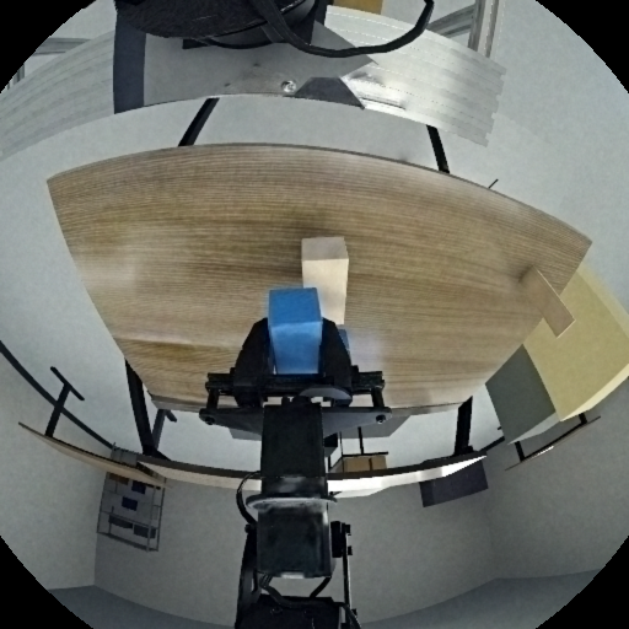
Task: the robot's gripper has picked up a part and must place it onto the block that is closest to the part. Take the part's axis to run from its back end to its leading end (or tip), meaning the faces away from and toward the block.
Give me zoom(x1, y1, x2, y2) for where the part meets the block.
zoom(200, 210, 380, 390)
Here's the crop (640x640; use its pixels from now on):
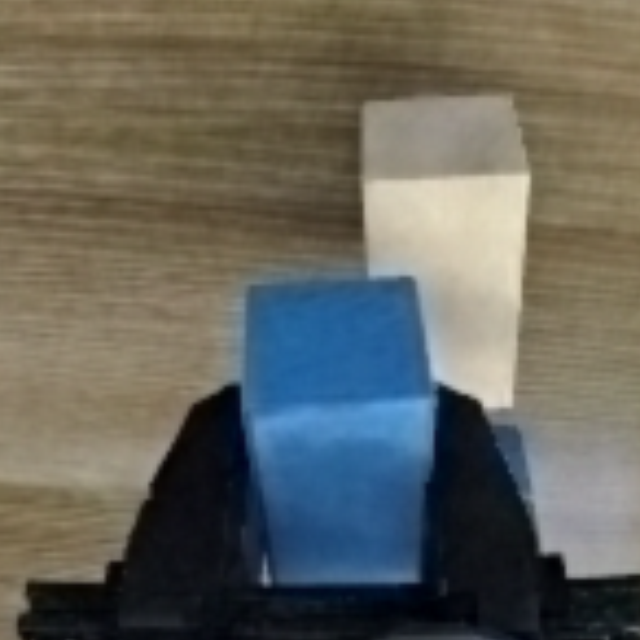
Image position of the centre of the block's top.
(445, 308)
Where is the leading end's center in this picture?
(336, 397)
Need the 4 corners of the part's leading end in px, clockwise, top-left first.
(245, 276), (417, 272), (408, 492), (273, 495)
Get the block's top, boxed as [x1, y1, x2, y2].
[361, 173, 531, 417]
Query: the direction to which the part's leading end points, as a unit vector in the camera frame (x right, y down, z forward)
[-0.05, -0.71, 0.70]
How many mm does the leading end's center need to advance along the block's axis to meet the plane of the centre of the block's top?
16.2 mm
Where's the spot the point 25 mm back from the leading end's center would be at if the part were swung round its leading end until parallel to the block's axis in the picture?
(333, 502)
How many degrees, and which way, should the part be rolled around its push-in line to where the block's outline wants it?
3° counterclockwise.
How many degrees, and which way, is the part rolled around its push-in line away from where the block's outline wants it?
3° clockwise.
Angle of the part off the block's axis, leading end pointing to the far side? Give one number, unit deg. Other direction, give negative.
0
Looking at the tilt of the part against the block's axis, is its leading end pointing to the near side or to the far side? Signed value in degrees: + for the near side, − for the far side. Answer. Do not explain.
0
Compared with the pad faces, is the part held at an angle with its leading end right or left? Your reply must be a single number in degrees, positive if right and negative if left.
-1
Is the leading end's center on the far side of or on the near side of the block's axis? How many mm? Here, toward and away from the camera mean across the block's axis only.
Far side, 7.4 mm
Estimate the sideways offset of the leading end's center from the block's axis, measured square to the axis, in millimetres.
22.9 mm
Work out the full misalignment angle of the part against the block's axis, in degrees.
1°
